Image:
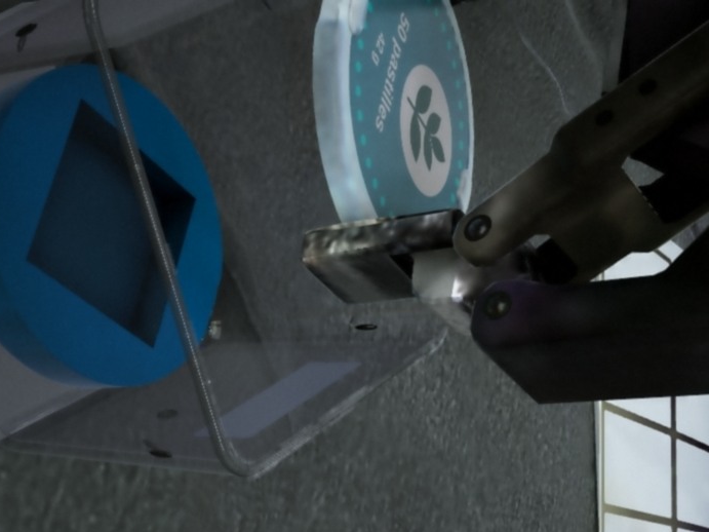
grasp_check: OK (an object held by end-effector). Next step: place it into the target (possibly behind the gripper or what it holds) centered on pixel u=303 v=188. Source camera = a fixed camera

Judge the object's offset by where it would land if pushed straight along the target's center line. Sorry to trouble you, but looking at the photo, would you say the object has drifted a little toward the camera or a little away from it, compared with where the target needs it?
away
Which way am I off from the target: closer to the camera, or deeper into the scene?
Deeper into the scene.
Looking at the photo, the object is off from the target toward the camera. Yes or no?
No
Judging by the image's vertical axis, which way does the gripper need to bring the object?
Down
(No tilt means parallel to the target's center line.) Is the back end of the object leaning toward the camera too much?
No
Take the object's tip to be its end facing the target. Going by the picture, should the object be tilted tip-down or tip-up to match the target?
tip-down
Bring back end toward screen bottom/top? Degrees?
Toward screen top, 6°
